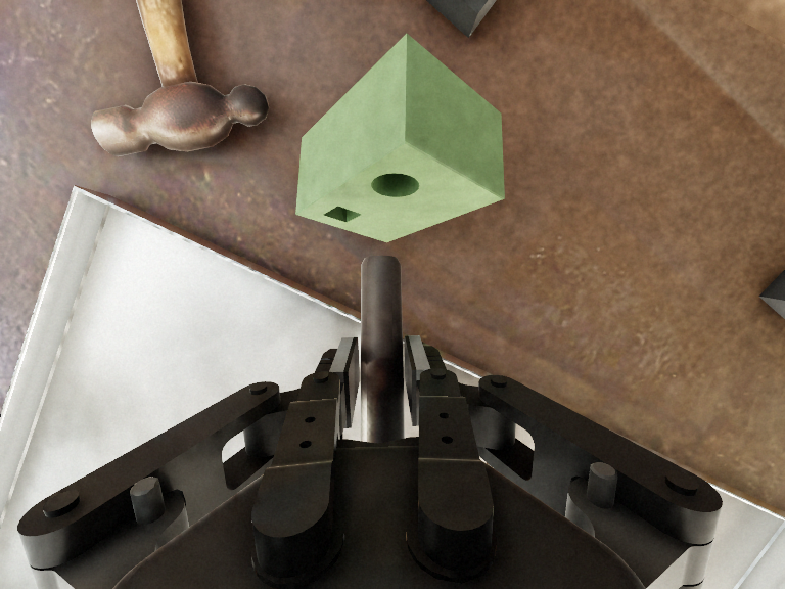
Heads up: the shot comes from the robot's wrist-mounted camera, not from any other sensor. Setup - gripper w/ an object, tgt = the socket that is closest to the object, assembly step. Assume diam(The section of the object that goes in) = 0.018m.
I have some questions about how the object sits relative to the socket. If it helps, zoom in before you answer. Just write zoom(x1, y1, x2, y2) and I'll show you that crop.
zoom(220, 100, 510, 390)
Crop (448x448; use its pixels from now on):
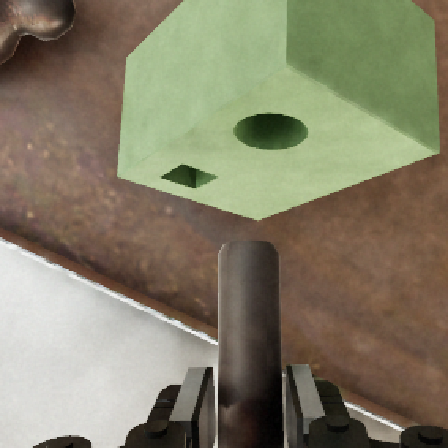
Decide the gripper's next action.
Tilt the object's back end 2 degrees left and 5 degrees towards the camera, pivoting on its leading end. Shift the object 5.5 mm right and 10.3 mm towards the camera. Then push it straight in.
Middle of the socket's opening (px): x=270, y=132
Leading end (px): x=248, y=245
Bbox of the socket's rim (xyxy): [233, 113, 307, 149]
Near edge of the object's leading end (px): x=248, y=239
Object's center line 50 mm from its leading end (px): x=250, y=421
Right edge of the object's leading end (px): x=277, y=245
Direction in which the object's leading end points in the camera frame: [-0.01, -0.99, 0.11]
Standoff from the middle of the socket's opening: 30.0 mm
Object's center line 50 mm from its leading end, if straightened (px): x=243, y=422
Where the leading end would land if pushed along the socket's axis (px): x=251, y=149
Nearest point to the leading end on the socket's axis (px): x=268, y=235
